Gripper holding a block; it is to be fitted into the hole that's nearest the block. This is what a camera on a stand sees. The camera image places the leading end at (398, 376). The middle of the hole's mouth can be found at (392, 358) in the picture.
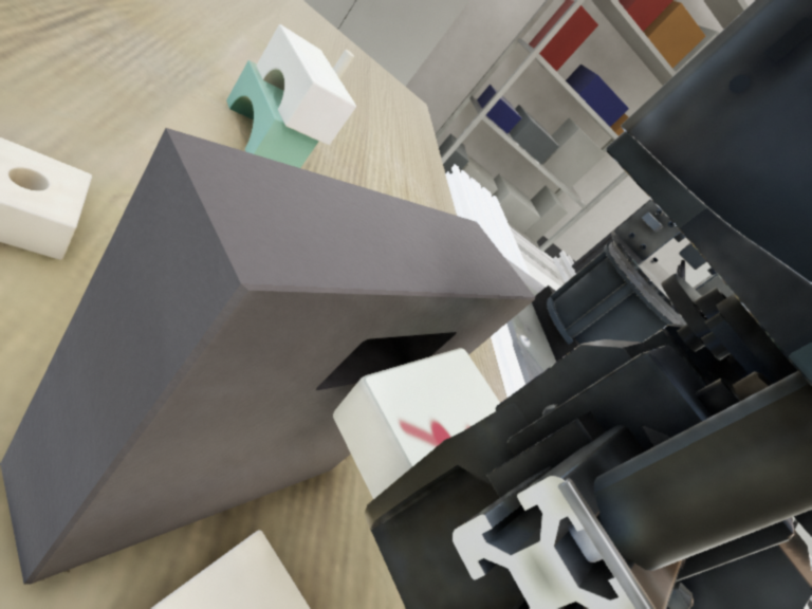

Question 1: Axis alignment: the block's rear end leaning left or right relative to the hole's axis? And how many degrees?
Right, 1°
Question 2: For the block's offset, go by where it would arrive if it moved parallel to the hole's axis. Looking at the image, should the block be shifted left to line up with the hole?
No
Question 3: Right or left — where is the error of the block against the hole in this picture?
Left
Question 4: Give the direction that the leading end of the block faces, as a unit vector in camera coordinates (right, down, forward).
[-0.52, -0.77, 0.36]
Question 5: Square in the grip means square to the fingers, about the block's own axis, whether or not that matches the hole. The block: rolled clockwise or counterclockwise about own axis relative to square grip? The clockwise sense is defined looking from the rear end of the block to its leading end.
Counterclockwise
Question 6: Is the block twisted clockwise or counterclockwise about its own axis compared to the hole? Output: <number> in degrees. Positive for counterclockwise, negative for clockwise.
13
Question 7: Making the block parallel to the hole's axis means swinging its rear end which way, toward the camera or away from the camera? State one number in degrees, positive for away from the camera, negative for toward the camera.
-1
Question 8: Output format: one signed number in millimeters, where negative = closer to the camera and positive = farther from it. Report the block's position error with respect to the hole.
4
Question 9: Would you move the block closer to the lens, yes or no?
Yes
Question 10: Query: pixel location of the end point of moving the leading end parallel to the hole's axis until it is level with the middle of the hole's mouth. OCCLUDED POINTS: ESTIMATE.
(391, 364)
